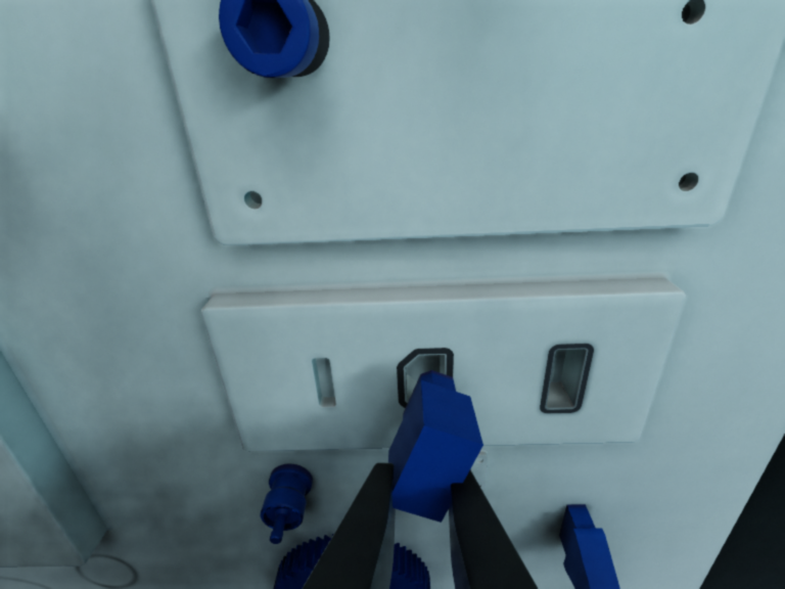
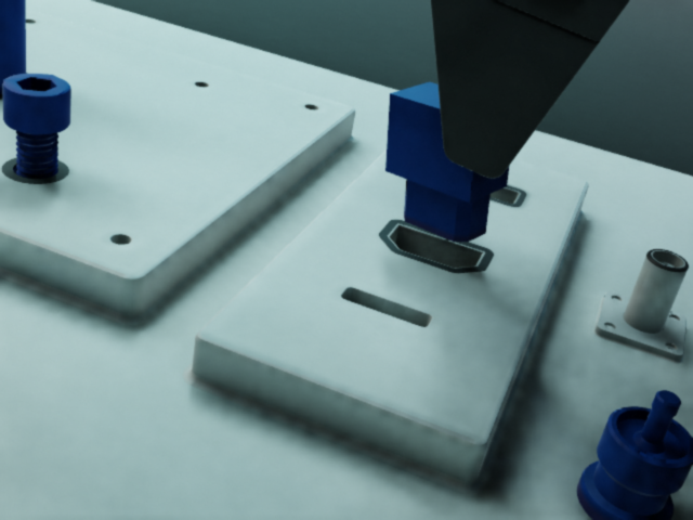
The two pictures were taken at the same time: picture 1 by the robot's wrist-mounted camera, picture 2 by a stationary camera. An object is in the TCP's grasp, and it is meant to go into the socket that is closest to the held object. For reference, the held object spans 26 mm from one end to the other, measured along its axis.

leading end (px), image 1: x=426, y=399
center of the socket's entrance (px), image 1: x=425, y=384
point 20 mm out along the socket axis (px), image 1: x=430, y=443
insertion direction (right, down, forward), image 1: [0.01, -0.47, 0.88]
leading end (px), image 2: x=441, y=225
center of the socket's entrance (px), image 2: x=434, y=247
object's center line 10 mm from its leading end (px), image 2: x=445, y=179
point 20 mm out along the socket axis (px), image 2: x=456, y=159
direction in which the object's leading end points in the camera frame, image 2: [-0.03, 0.89, 0.46]
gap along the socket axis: 5.4 mm
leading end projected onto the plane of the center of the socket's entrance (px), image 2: x=435, y=248
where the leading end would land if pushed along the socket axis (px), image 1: x=424, y=385
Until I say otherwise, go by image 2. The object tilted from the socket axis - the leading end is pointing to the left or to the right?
right
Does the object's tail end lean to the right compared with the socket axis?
no
